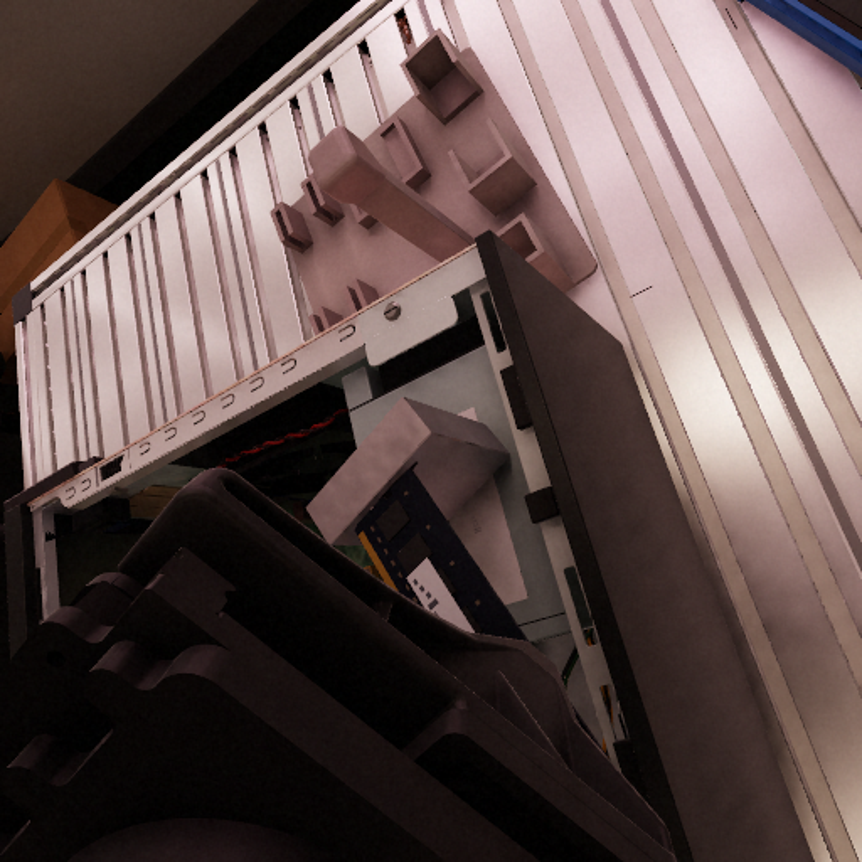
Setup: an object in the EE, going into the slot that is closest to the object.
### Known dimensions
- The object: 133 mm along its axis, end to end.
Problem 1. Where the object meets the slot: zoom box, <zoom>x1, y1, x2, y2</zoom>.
<zoom>280, 390, 520, 630</zoom>
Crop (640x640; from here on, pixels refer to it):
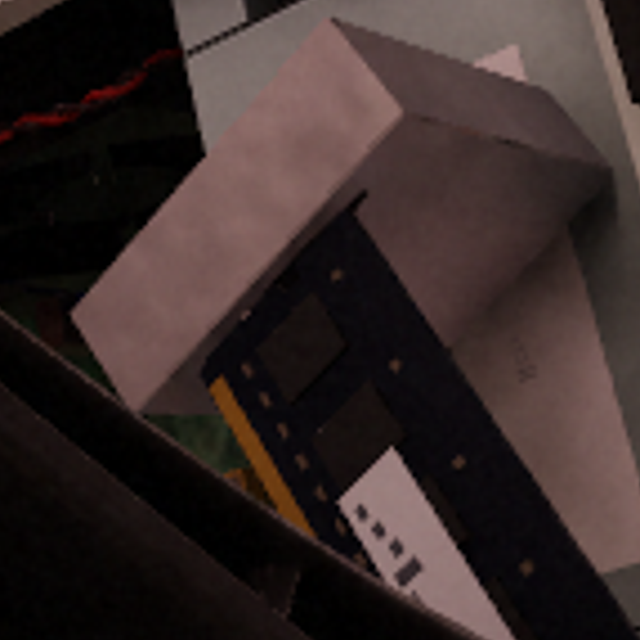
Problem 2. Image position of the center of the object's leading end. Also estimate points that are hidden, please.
(272, 290)
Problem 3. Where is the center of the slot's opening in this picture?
(289, 276)
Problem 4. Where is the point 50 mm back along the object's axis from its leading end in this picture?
(479, 621)
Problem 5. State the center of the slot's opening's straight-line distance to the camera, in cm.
23.7 cm
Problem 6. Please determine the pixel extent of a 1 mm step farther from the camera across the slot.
3.5
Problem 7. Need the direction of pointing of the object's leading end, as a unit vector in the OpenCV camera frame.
[-0.50, -0.68, 0.53]
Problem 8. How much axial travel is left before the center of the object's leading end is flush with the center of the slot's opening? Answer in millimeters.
1.4 mm
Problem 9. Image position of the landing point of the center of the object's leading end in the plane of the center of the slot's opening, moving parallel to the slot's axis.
(267, 282)
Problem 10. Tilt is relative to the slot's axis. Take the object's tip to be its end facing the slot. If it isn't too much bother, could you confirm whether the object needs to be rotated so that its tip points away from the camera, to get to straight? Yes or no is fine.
No
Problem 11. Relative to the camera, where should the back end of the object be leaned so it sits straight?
Away from the camera
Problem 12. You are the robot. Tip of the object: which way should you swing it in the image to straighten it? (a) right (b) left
b
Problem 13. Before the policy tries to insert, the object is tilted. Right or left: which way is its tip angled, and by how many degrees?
Right, 3 degrees
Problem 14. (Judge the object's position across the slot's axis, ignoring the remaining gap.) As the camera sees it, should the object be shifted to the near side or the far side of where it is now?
the far side
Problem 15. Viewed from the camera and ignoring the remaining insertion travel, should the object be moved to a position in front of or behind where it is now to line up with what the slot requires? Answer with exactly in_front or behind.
behind
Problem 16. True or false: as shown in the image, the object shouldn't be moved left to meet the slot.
True
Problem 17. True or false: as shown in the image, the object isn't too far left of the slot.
False
